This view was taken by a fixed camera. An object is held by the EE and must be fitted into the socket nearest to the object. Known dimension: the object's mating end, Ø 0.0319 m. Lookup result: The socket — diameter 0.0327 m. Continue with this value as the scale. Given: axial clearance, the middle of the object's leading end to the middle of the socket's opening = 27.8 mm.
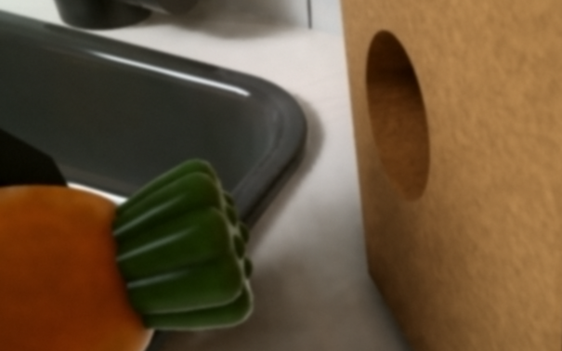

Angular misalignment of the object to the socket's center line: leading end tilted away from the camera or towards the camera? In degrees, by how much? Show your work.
Leading end at [248, 231]
30 mm back along its center line: [53, 294]
If it were straight, that would be at [48, 281]
The difference has a component of 2.0 px away from the camera
At about 2.25 px/mm, that's 2.0 / 2.25 = 0.9 mm
Its rear end leans asin(0.9 / 30) = 2° that way, so its leading end points towards the camera
=> Towards, 2°

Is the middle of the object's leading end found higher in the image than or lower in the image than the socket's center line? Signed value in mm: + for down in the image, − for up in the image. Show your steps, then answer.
Leading end at [248, 231], socket at [393, 117]
Gap along the axis ≈ 27.8 mm
Pushed straight in, it lands at [388, 195]
Its miss has a component of 74.8 px down in the image
Scale that way ≈ 4.94 px/mm
Offset = 74.8 / 4.94 = 15.1 mm
=> 15.1

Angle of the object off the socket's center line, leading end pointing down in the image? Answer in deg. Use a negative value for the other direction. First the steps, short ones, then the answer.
Leading end at [248, 231]
30 mm back along its center line: [53, 294]
If it were straight, that would be at [48, 281]
The difference has a component of 13.5 px down in the image
At about 6.17 px/mm, that's 13.5 / 6.17 = 2.2 mm
Its rear end leans asin(2.2 / 30) = 4° that way, so its leading end points up in the image
=> -4

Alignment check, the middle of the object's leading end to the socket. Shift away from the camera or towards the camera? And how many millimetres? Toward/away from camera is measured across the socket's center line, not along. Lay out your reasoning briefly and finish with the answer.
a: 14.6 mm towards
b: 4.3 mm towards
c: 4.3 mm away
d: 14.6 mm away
Leading end at [248, 231], socket at [393, 117]
Gap along the axis ≈ 27.8 mm
Pushed straight in, it lands at [388, 195]
Its miss has a component of 21.5 px away from the camera
Scale that way ≈ 1.47 px/mm
Offset = 21.5 / 1.47 = 14.6 mm
=> a

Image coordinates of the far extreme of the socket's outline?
[371, 128]

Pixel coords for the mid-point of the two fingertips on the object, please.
[32, 332]

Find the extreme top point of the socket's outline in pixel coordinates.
[375, 33]
